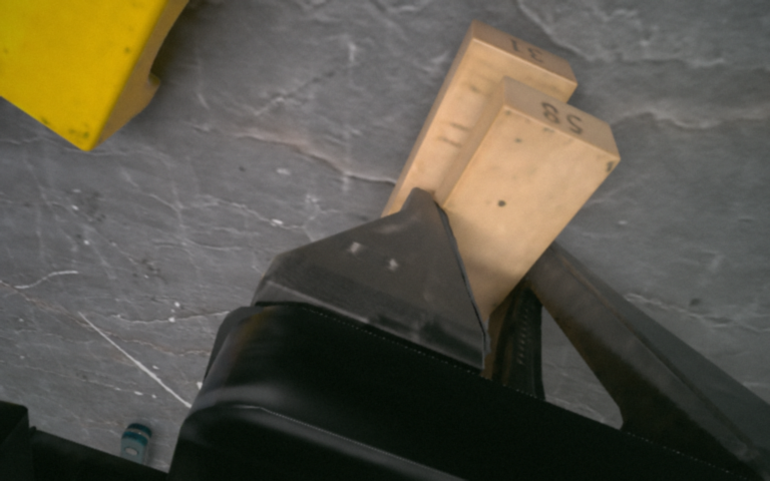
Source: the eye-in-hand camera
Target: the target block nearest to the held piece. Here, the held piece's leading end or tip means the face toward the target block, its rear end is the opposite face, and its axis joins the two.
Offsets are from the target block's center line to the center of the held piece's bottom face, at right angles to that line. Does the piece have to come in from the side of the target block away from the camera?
Yes
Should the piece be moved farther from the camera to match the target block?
No
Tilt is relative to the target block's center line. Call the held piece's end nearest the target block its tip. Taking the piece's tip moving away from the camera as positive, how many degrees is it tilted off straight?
-2°
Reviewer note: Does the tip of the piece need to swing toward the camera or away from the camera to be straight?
The tip needs to swing 2° away from the camera.
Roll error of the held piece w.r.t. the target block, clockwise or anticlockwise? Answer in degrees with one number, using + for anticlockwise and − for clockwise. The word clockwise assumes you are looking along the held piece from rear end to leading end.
-1
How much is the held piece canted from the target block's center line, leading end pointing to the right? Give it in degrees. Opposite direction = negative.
1
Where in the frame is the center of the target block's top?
[449, 197]
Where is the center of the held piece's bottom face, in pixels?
[469, 228]
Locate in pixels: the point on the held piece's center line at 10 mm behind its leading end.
[468, 254]
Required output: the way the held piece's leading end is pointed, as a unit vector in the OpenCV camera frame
[0.16, -0.63, 0.76]
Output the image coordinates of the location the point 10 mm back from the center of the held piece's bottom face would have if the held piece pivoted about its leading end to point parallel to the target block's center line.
[469, 253]
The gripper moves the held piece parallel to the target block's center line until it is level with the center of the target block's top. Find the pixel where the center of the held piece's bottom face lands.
[470, 213]
